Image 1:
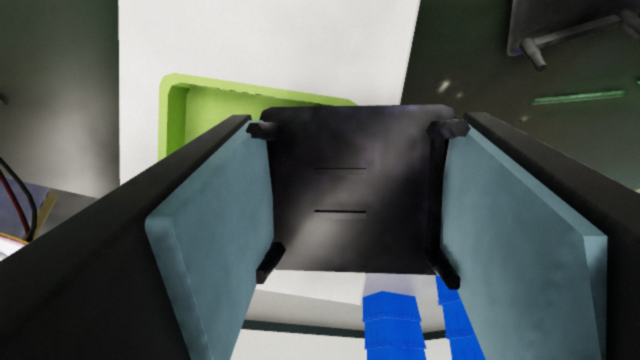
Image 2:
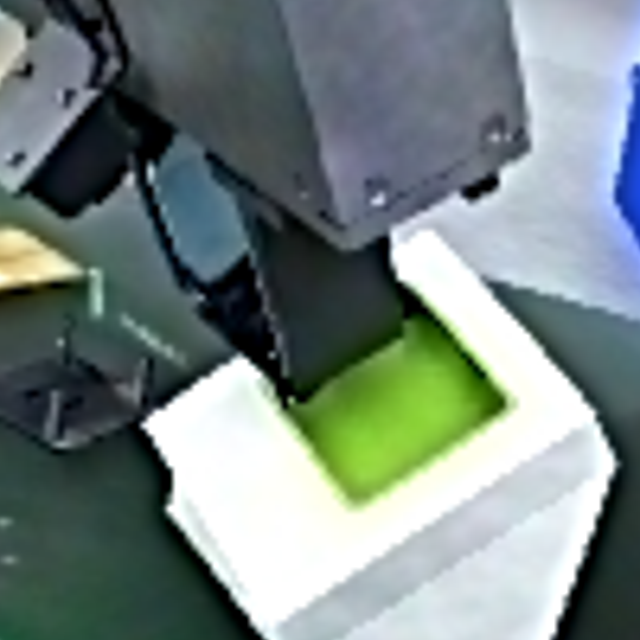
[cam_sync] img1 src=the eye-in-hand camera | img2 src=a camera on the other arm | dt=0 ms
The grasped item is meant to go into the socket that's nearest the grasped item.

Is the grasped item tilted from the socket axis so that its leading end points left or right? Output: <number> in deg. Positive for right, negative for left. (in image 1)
3
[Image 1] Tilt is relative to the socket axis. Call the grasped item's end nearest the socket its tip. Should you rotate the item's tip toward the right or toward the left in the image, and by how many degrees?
Toward the left, 3°
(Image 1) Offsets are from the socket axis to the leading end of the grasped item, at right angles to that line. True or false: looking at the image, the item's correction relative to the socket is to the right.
False
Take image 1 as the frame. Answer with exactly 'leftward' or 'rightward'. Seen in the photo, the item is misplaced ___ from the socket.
rightward
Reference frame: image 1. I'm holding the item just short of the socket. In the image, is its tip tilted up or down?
Down
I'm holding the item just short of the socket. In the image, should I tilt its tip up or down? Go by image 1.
Up
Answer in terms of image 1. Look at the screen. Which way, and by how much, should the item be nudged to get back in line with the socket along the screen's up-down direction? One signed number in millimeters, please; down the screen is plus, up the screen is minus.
-1.2 mm
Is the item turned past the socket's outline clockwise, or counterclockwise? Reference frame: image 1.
counterclockwise
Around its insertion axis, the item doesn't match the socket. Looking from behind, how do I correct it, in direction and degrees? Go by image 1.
Clockwise by 9°
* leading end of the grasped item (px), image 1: [353, 190]
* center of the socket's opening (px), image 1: [252, 175]
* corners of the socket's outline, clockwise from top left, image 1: [168, 80], [352, 107], [327, 260], [163, 235]
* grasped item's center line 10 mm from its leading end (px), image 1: [353, 198]
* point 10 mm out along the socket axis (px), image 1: [242, 183]
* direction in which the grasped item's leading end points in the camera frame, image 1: [0.10, -0.14, 0.99]
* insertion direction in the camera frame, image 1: [0.04, -0.22, 0.97]
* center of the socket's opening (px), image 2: [382, 391]
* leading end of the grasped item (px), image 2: [303, 304]
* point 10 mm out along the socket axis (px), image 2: [366, 366]
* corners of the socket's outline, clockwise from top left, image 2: [262, 380], [408, 282], [513, 406], [354, 510]
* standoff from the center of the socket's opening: 10.7 mm
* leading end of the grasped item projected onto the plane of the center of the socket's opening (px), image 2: [321, 331]
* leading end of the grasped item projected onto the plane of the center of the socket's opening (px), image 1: [350, 180]
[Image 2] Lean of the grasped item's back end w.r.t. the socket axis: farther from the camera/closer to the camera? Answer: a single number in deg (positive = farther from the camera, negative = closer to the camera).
-4
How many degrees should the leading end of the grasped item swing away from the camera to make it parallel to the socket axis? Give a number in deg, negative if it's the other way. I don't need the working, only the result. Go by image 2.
-4
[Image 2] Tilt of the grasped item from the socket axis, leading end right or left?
right
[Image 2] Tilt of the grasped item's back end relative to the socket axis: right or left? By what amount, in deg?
4° left
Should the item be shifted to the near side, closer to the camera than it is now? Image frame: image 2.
Yes
